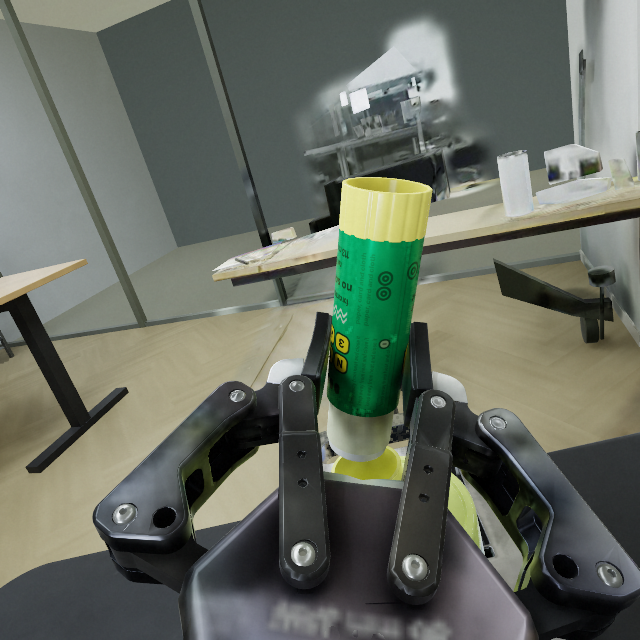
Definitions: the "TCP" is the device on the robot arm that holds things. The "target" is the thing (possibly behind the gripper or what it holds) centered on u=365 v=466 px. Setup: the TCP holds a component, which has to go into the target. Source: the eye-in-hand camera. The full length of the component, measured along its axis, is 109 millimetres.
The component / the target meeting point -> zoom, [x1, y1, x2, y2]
[150, 210, 490, 550]
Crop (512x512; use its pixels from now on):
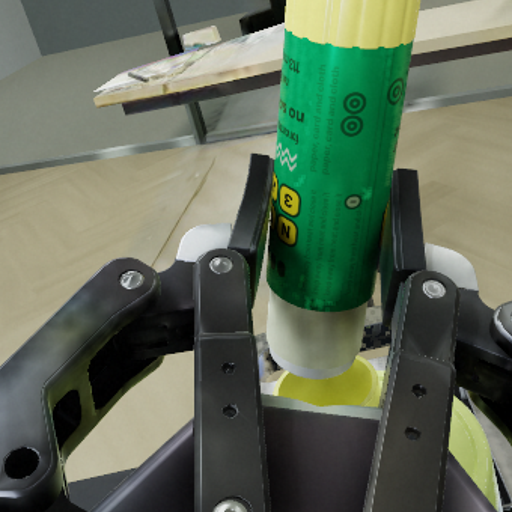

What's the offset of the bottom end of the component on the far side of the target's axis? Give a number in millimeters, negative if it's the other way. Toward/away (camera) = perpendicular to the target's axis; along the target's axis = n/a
3.8

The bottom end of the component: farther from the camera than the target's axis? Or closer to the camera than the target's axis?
Farther

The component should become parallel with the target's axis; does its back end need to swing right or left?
Left

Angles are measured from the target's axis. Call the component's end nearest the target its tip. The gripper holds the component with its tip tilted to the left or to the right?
The tip is tilted to the left.

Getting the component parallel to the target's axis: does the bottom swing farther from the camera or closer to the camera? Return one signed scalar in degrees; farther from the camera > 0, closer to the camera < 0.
-6

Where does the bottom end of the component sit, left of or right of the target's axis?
Left

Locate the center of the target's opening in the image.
(324, 386)

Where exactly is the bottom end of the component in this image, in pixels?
(312, 350)

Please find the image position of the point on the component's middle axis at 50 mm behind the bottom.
(329, 197)

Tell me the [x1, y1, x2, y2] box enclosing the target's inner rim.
[278, 354, 372, 421]

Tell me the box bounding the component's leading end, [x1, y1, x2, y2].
[269, 323, 355, 380]

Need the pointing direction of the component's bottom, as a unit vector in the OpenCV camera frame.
[-0.06, 0.90, 0.43]

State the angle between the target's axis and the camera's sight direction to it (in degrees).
51°

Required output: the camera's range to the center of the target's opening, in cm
21.9 cm

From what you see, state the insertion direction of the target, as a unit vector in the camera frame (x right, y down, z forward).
[0.26, 0.90, 0.36]

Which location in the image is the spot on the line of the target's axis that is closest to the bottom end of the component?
(316, 358)

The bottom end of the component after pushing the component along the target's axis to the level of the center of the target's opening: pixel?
(319, 378)

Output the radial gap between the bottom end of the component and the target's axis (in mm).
3.9 mm

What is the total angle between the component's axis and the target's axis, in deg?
19°
